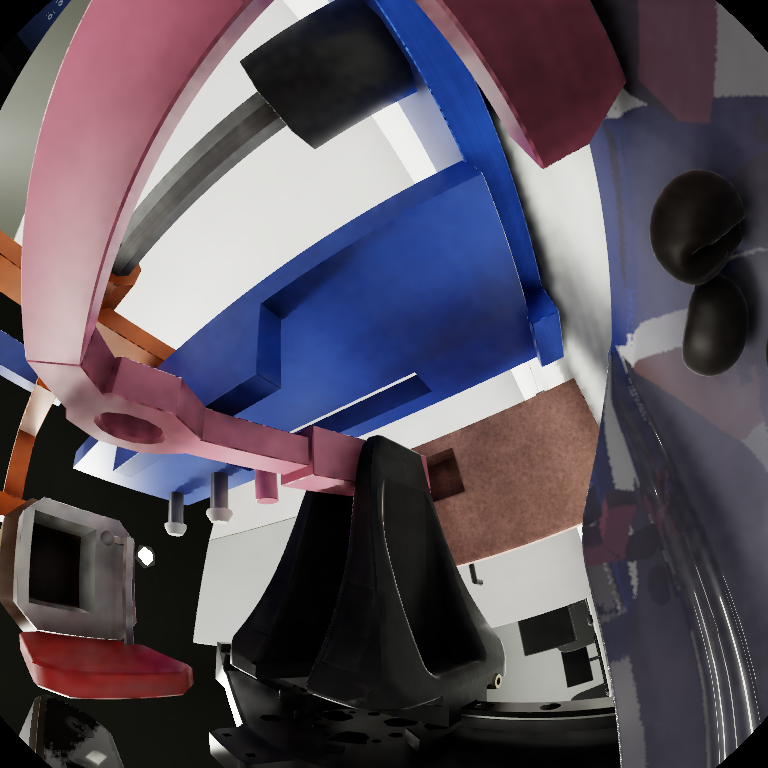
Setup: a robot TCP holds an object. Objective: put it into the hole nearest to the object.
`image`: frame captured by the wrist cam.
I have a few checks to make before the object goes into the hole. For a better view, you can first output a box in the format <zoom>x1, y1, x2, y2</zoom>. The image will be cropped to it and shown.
<zoom>310, 420, 520, 630</zoom>
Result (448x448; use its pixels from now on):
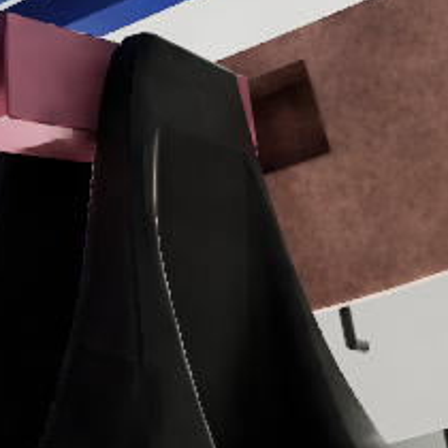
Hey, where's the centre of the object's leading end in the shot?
[216, 126]
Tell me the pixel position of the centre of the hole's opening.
[265, 123]
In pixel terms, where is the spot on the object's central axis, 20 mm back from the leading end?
[139, 112]
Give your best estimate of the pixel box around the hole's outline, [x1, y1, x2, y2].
[205, 58, 331, 187]
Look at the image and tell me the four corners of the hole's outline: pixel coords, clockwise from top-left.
[205, 96], [303, 58], [331, 152], [227, 187]
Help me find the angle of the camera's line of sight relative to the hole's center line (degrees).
24
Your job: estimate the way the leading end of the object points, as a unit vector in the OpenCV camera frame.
[0.67, 0.30, 0.68]
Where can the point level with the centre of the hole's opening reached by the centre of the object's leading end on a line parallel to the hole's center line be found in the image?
[249, 140]
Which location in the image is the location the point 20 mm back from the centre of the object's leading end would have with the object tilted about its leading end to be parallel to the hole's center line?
[163, 101]
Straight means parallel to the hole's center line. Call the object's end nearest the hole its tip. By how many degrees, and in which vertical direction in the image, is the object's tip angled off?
10° up
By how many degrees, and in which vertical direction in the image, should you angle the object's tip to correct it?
10° down
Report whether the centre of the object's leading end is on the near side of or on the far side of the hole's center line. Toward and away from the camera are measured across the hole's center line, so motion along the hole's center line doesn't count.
Far side
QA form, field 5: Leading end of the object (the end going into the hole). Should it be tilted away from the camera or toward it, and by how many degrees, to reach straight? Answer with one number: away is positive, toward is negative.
10°
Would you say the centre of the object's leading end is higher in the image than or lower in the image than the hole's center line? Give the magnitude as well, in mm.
4.4 mm lower
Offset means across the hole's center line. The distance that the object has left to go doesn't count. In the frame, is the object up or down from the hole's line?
It's down from the line in the frame.
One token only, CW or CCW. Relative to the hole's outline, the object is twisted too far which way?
CW
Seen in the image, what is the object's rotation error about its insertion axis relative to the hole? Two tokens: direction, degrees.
clockwise 7
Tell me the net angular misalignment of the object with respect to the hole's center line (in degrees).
14
